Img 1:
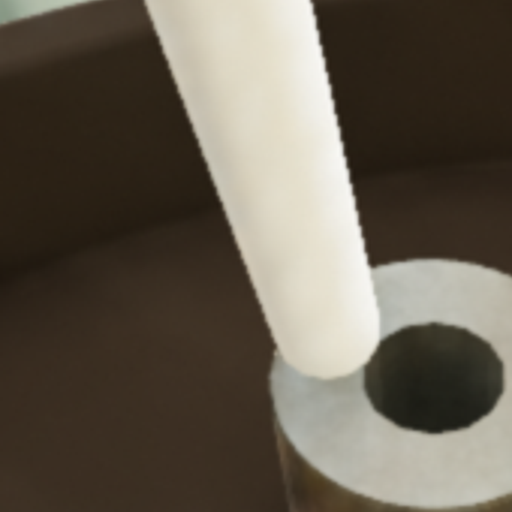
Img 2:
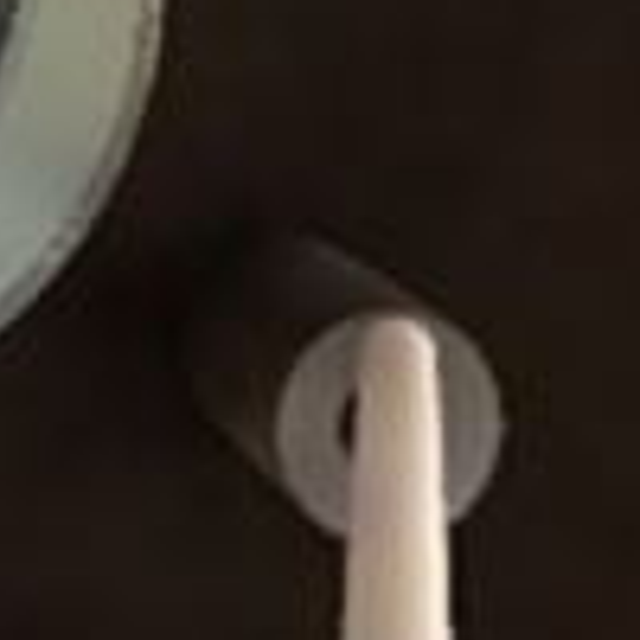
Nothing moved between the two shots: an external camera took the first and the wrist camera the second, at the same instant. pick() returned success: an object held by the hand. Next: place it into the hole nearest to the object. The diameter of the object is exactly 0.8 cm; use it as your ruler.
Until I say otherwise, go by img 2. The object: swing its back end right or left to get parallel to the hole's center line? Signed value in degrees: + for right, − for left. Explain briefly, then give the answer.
Leading end at (397, 356)
50 mm back along its center line: (397, 467)
If it were straight, that would be at (542, 463)
The difference has a component of 140.0 px left
At about 10.53 px/mm, that's 140.0 / 10.53 = 13.3 mm
Its back end leans asin(13.3 / 50) = 15° that way, so its leading end points right
Answer: 15
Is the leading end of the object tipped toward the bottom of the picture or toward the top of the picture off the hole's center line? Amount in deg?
0 degrees
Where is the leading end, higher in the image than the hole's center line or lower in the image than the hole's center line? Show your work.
Leading end at (397, 356), hole at (389, 427)
Gap along the axis ≈ 3.2 mm
Pushed straight in, it lands at (389, 350)
Its miss has a component of 77.2 px toward the top of the picture
Scale that way ≈ 9.46 px/mm
Offset = 77.2 / 9.46 = 8.2 mm
Answer: higher
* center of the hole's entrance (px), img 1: (433, 376)
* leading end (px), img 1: (327, 330)
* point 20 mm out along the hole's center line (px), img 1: (429, 176)
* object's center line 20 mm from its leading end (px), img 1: (283, 181)
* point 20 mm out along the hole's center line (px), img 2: (441, 470)
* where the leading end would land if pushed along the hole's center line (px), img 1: (330, 358)
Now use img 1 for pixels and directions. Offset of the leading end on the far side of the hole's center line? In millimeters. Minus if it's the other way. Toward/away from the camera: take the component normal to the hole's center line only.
2.3
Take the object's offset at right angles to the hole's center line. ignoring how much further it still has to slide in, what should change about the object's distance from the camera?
make it closer
